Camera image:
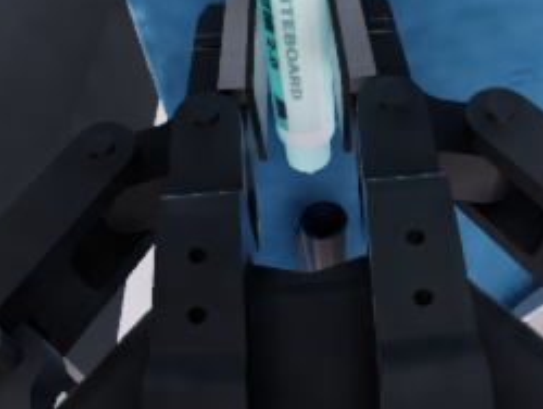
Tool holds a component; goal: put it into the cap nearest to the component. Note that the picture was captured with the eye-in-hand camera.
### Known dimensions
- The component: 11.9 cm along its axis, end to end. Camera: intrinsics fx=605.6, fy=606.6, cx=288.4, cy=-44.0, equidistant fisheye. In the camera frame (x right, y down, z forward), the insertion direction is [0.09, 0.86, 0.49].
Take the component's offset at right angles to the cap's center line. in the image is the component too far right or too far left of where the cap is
too far left
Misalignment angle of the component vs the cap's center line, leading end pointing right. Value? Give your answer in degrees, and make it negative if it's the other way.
0
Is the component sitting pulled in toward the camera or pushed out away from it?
Pulled in toward the camera, 2 mm.
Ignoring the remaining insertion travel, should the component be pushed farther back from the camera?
Yes.
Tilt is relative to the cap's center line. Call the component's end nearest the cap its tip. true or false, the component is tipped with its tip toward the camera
false
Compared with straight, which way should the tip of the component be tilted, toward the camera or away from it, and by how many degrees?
Toward the camera, 3°
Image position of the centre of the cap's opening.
(323, 219)
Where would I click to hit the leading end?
(310, 170)
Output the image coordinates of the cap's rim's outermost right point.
(344, 217)
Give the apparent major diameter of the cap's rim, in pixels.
41
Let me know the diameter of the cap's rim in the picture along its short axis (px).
33
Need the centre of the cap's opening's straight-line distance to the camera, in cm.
20.9 cm
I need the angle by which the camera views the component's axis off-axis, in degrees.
37
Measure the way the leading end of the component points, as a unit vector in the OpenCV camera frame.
[0.09, 0.83, 0.54]
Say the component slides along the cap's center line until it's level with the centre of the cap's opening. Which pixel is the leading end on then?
(316, 225)
